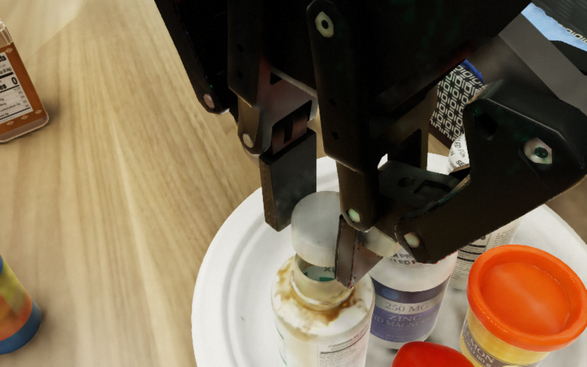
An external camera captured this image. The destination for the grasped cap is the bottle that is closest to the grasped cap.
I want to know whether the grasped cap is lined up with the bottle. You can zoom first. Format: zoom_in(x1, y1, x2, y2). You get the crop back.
zoom_in(270, 170, 400, 300)
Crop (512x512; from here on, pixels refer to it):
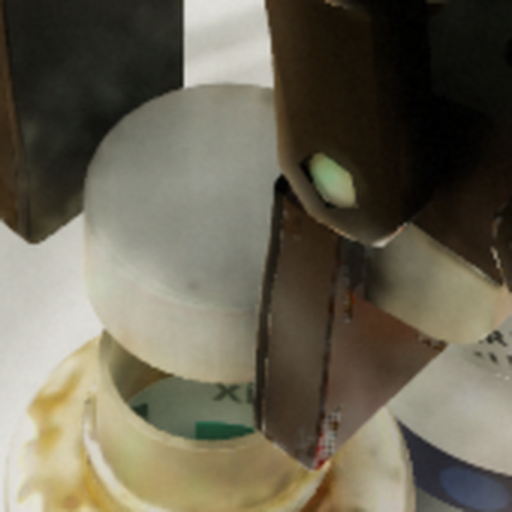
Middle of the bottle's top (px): x=208, y=355
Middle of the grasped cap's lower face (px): x=226, y=264
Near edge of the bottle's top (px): x=205, y=451
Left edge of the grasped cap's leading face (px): x=81, y=260
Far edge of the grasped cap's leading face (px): x=229, y=154
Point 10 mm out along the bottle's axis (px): x=209, y=291
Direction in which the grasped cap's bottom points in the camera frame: [0.03, 0.68, 0.73]
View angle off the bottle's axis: 35°
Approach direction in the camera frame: [0.03, 0.69, 0.72]
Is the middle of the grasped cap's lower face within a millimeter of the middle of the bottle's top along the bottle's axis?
No
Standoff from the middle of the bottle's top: 0.97 cm
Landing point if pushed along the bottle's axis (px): x=225, y=326
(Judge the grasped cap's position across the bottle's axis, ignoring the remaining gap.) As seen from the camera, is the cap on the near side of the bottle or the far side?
far
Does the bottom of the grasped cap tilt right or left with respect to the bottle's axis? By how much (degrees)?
0°
